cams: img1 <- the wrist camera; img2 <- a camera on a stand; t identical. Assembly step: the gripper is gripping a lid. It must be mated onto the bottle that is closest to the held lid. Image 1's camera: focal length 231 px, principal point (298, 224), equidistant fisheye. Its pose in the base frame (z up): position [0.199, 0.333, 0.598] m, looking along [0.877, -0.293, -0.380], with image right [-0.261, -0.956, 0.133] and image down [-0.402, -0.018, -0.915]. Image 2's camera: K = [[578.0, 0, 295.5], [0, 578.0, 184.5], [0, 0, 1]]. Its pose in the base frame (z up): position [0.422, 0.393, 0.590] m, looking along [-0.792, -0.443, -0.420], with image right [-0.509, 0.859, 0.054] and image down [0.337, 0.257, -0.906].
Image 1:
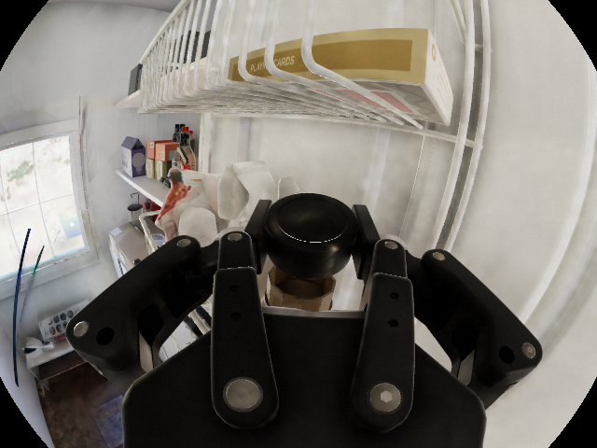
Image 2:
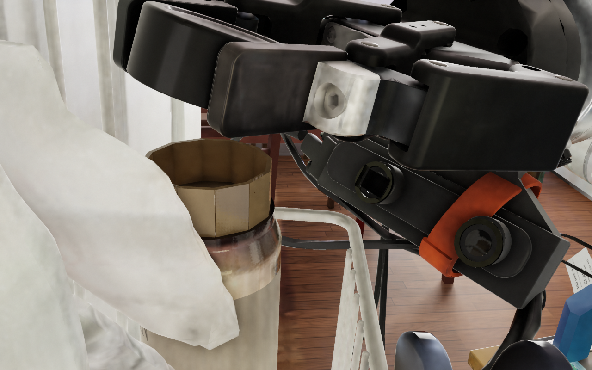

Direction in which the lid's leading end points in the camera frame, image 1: [-0.03, 0.77, 0.63]

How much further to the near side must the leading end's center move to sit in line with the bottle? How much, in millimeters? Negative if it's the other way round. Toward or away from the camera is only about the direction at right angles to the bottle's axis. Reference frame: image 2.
0.4

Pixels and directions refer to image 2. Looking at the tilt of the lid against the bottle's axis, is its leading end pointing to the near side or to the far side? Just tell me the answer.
Near side

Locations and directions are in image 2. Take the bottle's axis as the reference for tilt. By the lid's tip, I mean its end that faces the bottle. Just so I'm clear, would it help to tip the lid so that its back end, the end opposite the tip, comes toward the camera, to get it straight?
Yes
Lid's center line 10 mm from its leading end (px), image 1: (310, 230)
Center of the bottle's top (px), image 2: (207, 160)
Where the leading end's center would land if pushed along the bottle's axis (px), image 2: (206, 160)
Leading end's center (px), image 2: (205, 92)
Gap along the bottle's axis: 20.6 mm
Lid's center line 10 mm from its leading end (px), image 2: (216, 57)
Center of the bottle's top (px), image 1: (302, 277)

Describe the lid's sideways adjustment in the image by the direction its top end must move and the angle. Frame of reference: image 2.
Left, 16.8°

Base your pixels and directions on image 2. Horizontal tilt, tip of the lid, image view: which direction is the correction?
Right
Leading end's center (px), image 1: (309, 245)
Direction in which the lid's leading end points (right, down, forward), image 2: [-0.32, 0.91, 0.28]
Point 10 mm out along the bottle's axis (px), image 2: (207, 128)
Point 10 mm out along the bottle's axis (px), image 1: (305, 262)
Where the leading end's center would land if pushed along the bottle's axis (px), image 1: (303, 277)
